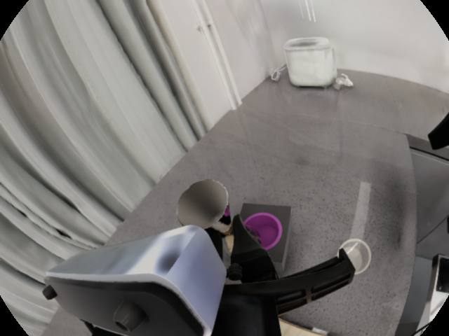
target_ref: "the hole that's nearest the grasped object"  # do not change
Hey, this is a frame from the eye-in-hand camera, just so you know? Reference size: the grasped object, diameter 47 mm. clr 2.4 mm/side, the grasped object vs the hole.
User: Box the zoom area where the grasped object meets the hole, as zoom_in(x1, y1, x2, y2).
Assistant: zoom_in(160, 146, 350, 336)
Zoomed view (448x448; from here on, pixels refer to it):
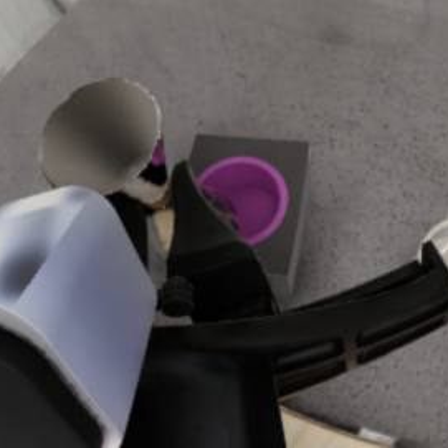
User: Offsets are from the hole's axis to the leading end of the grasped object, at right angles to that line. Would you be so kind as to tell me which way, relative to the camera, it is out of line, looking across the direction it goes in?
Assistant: Toward the camera
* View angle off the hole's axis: 26°
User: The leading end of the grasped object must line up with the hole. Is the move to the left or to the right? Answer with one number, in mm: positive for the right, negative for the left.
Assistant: 27.8
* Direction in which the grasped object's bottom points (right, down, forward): [0.35, 0.59, 0.73]
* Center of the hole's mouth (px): (237, 200)
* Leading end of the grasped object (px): (194, 226)
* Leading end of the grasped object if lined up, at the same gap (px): (230, 181)
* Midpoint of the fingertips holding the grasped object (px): (158, 186)
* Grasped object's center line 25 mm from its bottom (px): (180, 214)
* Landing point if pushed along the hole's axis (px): (204, 241)
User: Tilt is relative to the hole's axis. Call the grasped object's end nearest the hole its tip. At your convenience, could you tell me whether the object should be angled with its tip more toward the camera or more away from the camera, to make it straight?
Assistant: Toward
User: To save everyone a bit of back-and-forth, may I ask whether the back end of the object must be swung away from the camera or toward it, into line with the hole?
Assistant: Away
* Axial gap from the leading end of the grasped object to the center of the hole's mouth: 25.2 mm
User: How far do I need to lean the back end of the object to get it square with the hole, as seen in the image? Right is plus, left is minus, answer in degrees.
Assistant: 4°
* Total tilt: 7°
